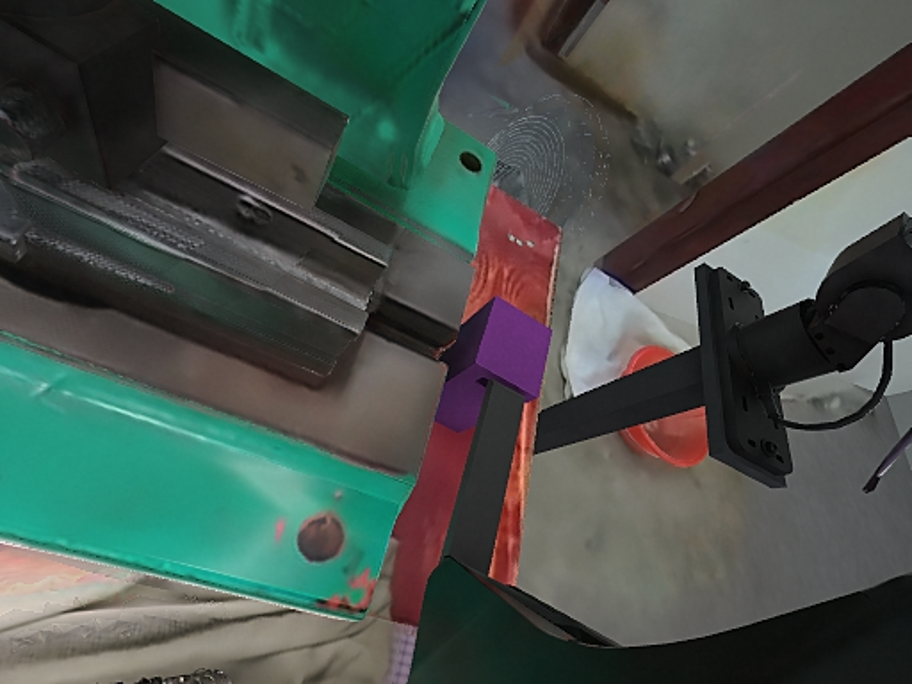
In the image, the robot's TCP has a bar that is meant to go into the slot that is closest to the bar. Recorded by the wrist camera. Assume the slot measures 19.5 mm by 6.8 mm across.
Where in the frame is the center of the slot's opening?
(497, 389)
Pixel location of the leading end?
(507, 388)
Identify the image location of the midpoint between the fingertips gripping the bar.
(483, 569)
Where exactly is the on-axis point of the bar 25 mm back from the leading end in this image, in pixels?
(494, 444)
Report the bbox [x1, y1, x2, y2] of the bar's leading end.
[488, 378, 525, 398]
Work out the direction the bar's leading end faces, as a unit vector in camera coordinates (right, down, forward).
[0.27, -0.79, 0.55]
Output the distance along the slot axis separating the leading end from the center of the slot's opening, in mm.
2.4
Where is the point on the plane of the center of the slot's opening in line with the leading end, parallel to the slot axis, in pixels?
(508, 383)
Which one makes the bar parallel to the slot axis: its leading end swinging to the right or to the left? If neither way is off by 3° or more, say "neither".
neither
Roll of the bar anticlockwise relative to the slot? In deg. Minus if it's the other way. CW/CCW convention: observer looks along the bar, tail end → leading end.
1
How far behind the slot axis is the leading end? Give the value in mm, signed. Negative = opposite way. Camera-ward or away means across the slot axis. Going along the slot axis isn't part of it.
-7.5
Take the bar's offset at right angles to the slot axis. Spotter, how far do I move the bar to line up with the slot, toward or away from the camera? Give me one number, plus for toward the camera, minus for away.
-7.5 mm
